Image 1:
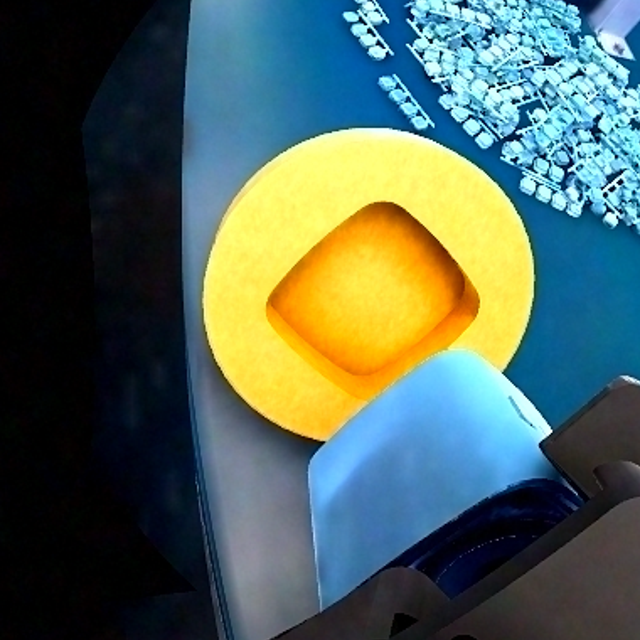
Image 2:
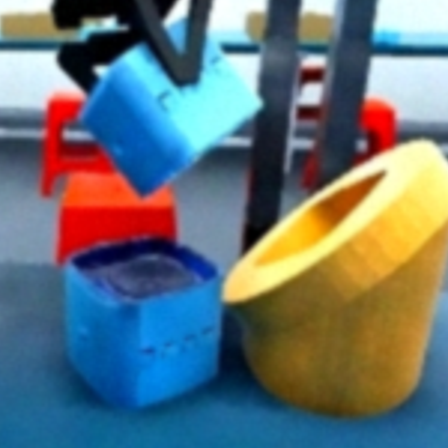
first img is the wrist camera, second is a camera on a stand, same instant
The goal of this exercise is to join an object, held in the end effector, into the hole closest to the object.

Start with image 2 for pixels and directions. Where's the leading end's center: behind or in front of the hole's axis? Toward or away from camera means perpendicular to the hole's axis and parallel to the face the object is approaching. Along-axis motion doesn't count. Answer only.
In front
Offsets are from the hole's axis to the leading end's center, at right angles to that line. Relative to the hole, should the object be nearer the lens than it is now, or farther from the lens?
Farther
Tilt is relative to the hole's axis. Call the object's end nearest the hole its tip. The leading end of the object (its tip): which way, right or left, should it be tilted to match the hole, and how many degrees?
Right, 2°
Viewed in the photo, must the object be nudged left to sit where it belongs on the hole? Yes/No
No
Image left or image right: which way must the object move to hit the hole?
Image right
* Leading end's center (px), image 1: (439, 463)
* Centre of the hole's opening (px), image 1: (376, 308)
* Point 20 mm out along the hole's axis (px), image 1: (384, 329)
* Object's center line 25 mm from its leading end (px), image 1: (458, 512)
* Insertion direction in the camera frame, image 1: [-0.20, -0.42, 0.89]
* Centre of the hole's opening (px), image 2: (316, 220)
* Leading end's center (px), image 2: (200, 155)
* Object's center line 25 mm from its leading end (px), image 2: (174, 121)
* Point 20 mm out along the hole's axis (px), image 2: (294, 194)
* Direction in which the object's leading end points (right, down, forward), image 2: [0.61, 0.79, 0.01]
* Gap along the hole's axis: 72.7 mm
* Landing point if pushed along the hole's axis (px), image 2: (280, 251)
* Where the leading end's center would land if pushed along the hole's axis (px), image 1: (396, 359)
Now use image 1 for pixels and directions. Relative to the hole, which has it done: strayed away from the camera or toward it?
away
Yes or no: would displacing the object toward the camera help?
Yes
